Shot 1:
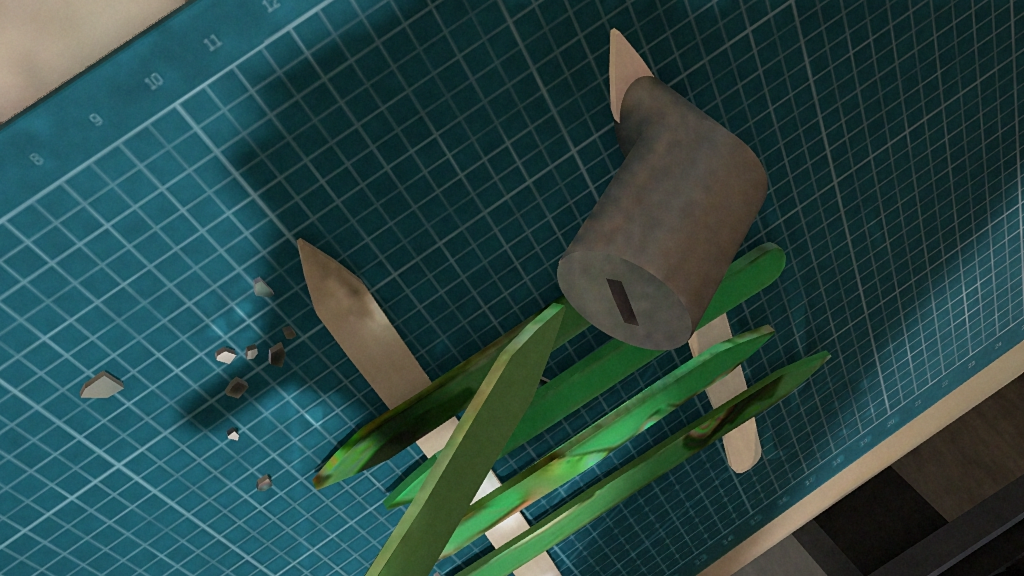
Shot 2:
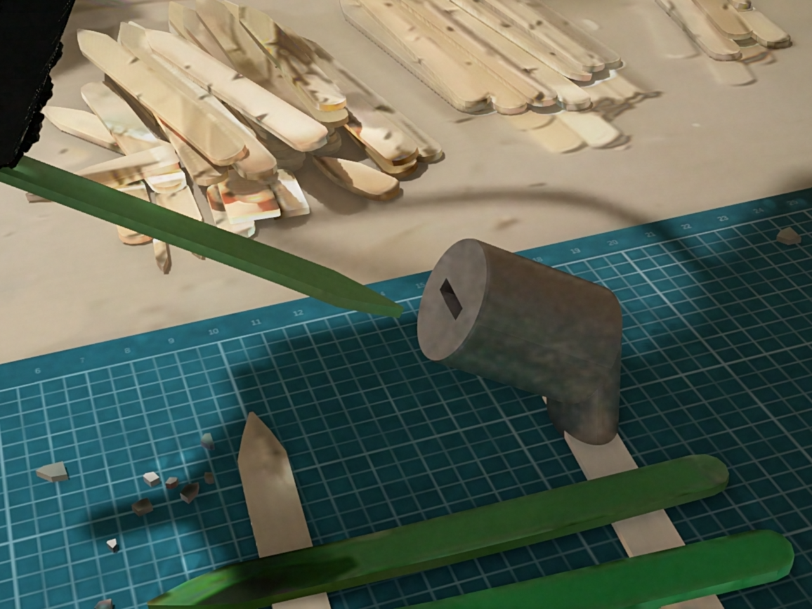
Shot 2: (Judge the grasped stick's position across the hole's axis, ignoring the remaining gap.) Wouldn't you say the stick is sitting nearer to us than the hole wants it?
No
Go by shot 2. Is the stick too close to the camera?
No.
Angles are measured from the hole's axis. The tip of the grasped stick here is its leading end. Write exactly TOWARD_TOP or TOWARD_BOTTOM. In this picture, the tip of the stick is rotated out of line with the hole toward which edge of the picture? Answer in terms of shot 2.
TOWARD_BOTTOM
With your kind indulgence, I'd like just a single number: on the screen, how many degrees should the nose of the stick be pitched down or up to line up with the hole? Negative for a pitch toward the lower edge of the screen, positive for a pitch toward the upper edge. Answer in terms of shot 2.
+2°
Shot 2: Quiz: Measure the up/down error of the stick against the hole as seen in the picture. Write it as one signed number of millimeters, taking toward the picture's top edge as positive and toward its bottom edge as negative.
-5.3 mm
